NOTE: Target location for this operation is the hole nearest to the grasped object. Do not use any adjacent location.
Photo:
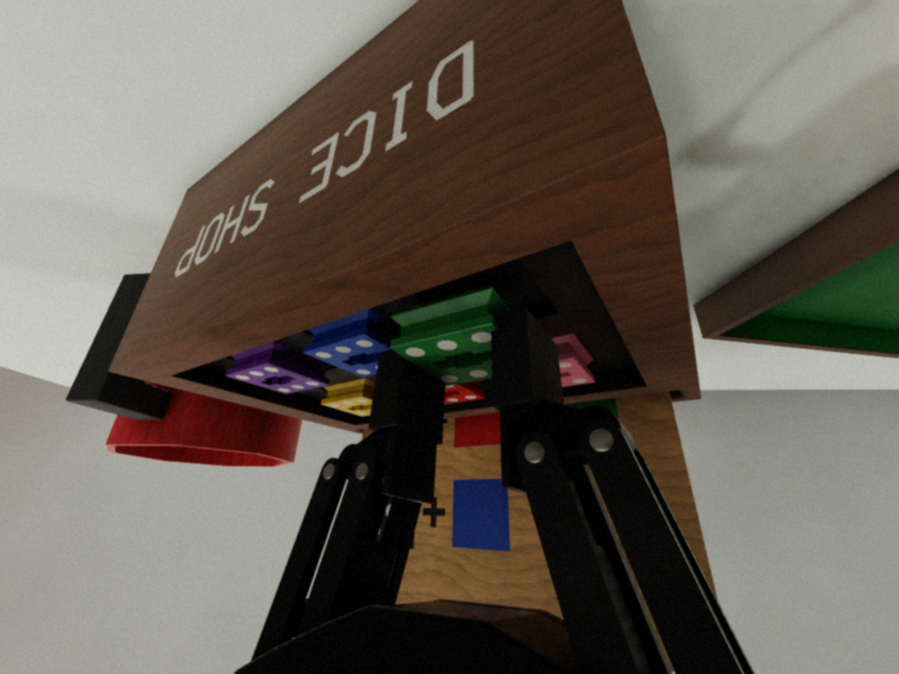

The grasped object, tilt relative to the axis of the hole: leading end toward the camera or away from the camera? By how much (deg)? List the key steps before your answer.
If it were straight, the grasped object would be seen about 62° from end-on
It's seen about 58° from end-on
Its tail end leans 62 - 58 = 4° toward the camera, so its leading end points away from the camera
So: away, 4°

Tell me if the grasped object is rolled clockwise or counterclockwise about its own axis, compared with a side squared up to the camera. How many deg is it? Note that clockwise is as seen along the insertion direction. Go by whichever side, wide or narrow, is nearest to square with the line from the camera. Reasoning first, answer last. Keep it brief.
Across its leading end, its midline runs from [423, 331] to [511, 309]
Square to the camera, that would run from [415, 320] to [513, 321]
So it's rolled about 27° counterclockwise
So: counterclockwise, 27°

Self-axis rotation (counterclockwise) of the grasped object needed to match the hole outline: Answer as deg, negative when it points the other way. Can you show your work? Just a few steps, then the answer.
Across its leading end, its midline runs from [423, 331] to [511, 309]
Matched to the hole, that would run from [424, 332] to [509, 307]
So it's rolled about 4° clockwise
So: 4

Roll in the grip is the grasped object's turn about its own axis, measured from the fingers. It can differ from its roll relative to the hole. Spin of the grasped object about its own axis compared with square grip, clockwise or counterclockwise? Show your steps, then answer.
Across its leading end, its midline runs from [423, 331] to [511, 309]
Square in the fingers, that would run from [425, 333] to [509, 307]
So it's rolled about 5° clockwise
So: clockwise
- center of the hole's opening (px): [487, 303]
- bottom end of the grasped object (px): [464, 320]
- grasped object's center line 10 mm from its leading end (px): [463, 356]
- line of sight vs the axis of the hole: 60°
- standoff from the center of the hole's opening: 4.8 mm
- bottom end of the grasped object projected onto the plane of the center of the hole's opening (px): [464, 304]
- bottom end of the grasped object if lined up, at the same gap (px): [488, 320]
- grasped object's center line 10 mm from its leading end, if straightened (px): [464, 358]
